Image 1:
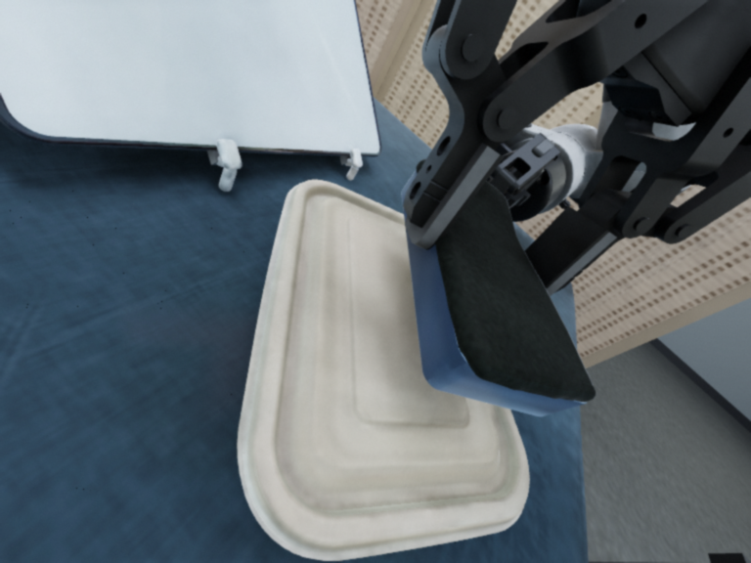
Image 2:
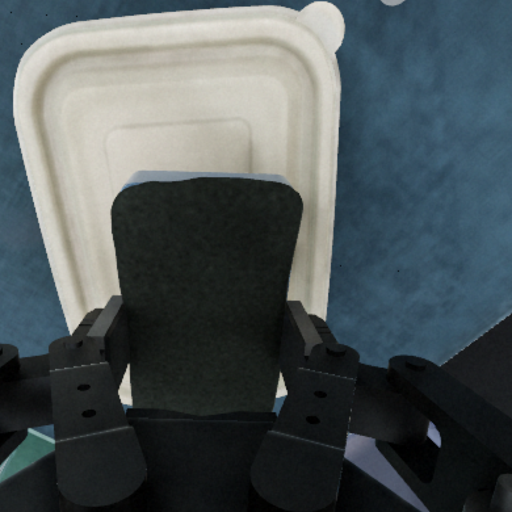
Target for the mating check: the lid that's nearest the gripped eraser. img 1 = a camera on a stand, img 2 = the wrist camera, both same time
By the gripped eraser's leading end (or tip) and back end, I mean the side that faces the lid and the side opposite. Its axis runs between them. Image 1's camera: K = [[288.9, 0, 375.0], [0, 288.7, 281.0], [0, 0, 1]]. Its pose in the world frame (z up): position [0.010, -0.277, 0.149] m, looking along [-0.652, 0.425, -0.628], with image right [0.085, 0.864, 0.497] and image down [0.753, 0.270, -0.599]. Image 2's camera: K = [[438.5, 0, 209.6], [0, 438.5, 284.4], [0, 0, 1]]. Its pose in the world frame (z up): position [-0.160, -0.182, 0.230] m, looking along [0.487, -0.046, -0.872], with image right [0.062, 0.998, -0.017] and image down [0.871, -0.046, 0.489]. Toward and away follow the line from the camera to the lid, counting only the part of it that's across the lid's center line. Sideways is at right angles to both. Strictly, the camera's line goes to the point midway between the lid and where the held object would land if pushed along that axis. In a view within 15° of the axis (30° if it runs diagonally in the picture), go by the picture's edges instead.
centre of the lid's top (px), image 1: [401, 302]
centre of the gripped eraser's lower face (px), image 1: [457, 279]
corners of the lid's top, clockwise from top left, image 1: [347, 212], [423, 244], [477, 428], [354, 419]
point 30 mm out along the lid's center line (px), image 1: [438, 264]
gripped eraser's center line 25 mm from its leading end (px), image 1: [502, 241]
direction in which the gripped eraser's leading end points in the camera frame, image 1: [-0.51, 0.59, 0.63]
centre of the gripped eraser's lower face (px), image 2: [205, 310]
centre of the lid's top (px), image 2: [187, 260]
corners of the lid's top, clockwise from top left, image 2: [99, 127], [250, 117], [254, 361], [141, 365]
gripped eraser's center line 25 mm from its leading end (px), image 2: [204, 351]
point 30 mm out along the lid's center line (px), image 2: [182, 295]
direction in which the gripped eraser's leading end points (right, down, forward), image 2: [0.00, -0.50, 0.87]
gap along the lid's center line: 30.7 mm
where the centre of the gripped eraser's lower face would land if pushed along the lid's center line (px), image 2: [207, 273]
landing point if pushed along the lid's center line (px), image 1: [416, 316]

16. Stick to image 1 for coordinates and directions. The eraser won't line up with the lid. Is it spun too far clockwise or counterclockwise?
It's spun 5° too far clockwise.

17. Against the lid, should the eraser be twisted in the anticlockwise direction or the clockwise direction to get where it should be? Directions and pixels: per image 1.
anticlockwise

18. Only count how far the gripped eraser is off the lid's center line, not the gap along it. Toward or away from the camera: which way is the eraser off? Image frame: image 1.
Away from the camera

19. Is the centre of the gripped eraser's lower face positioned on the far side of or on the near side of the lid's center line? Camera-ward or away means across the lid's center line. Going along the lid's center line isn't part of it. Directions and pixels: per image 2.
far side
